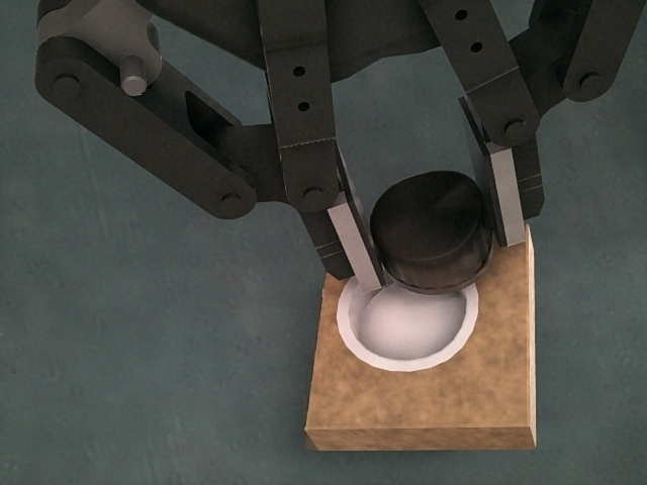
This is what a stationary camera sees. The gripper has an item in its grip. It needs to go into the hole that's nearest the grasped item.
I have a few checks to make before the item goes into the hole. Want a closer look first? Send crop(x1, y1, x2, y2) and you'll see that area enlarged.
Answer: crop(290, 100, 590, 400)
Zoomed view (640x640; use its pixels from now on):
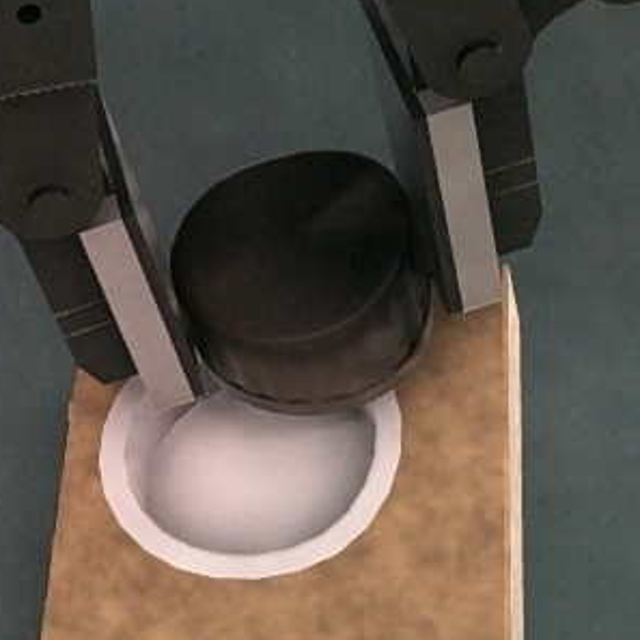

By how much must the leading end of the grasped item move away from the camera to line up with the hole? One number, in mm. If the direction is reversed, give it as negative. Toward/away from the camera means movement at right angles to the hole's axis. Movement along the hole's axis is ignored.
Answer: -12

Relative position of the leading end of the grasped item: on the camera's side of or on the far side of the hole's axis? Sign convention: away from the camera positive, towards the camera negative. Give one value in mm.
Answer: 12

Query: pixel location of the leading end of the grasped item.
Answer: [316, 313]

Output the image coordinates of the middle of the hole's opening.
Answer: [251, 440]

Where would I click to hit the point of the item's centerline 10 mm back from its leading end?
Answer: [301, 269]

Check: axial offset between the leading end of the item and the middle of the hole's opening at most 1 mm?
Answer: no

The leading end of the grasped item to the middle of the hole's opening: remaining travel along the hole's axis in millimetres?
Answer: 5 mm

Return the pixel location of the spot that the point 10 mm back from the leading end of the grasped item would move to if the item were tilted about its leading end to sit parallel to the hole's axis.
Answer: [301, 268]

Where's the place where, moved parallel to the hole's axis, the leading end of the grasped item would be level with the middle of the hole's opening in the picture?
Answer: [323, 335]
